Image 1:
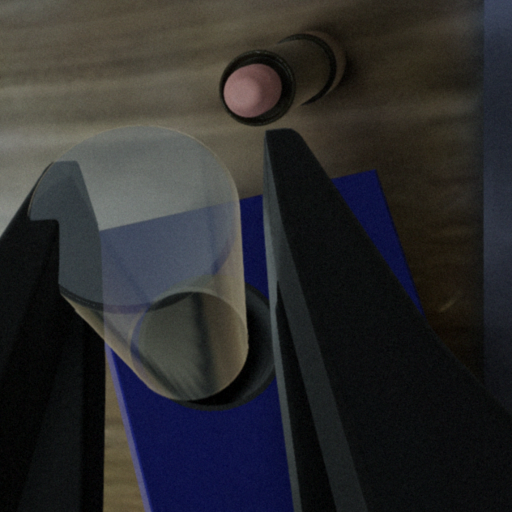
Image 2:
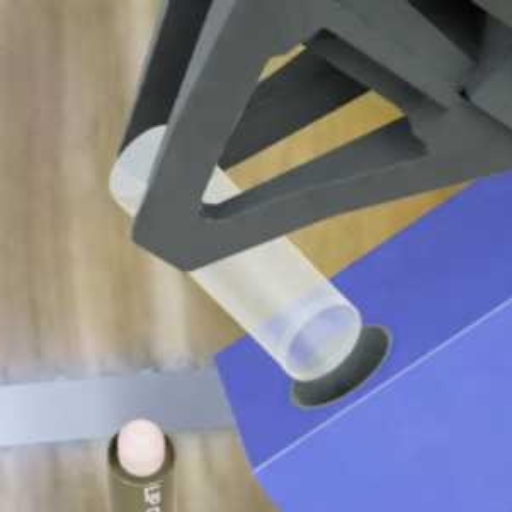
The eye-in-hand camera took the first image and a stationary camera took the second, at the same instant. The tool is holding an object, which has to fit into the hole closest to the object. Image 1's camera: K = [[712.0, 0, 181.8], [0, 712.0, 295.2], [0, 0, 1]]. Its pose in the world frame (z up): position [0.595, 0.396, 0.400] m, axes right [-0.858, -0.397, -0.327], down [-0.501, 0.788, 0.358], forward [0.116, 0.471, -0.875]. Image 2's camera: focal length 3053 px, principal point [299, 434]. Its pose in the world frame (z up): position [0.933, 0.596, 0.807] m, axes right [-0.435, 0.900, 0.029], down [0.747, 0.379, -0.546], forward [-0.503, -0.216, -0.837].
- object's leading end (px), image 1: [188, 344]
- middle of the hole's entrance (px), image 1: [212, 341]
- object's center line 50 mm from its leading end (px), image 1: [151, 244]
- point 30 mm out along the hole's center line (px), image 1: [240, 309]
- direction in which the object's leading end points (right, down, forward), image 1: [0.09, 0.27, 0.96]
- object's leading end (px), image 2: [323, 342]
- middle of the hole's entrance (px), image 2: [340, 366]
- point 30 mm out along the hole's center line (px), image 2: [261, 258]
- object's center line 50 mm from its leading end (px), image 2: [173, 188]
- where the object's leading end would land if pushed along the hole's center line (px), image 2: [347, 375]
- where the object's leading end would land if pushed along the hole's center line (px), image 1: [183, 352]
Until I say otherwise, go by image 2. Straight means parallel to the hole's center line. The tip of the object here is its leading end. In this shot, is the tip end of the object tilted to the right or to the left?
It's tilted to the right.
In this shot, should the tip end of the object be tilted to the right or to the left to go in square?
It should be tilted to the left.
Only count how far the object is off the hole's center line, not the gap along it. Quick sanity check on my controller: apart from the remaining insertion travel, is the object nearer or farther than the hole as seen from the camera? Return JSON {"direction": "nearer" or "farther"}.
{"direction": "nearer"}
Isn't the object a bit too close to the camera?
Yes
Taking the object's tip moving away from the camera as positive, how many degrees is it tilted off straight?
8.6°
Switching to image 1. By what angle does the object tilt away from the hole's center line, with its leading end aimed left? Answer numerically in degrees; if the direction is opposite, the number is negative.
-10.4
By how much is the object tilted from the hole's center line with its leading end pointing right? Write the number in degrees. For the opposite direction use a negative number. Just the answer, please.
+10.4
